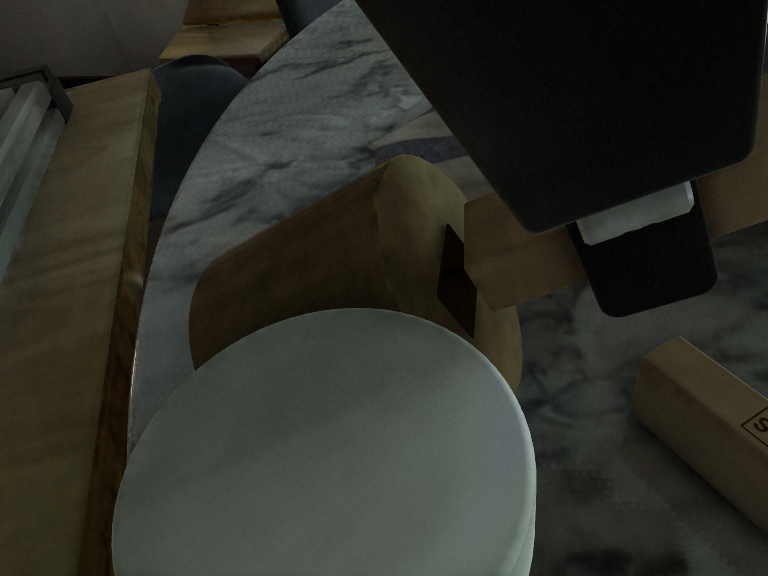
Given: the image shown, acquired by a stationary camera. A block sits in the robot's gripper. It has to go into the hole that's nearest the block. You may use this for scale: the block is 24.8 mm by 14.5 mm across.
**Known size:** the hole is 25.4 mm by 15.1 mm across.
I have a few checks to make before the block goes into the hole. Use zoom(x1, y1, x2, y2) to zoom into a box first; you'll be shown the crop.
zoom(300, 150, 550, 400)
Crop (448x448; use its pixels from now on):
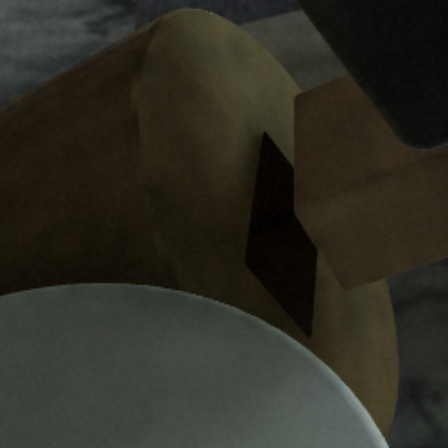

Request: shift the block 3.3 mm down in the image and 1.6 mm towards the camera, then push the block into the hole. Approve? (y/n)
No. Tilt the block's rear end 7° towards the camera, pivoting on its leading end. Then make that move, and push it straight in.

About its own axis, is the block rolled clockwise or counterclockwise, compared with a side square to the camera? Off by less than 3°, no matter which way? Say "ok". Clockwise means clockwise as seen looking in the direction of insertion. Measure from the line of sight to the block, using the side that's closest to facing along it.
Counterclockwise

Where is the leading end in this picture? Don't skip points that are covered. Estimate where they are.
(316, 190)

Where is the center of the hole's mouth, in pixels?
(286, 230)

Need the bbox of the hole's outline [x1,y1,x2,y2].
[244, 128, 321, 341]

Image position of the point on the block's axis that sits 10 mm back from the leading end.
(391, 161)

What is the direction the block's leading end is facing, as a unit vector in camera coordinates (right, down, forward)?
[-0.85, 0.33, 0.41]

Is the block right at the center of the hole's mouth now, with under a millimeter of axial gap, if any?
No

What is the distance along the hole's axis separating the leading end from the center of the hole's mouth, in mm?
5.2 mm

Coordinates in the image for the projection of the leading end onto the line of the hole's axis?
(322, 216)

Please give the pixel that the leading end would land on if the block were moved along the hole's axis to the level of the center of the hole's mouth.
(281, 205)

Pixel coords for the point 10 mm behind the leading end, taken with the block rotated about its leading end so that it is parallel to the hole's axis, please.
(388, 160)
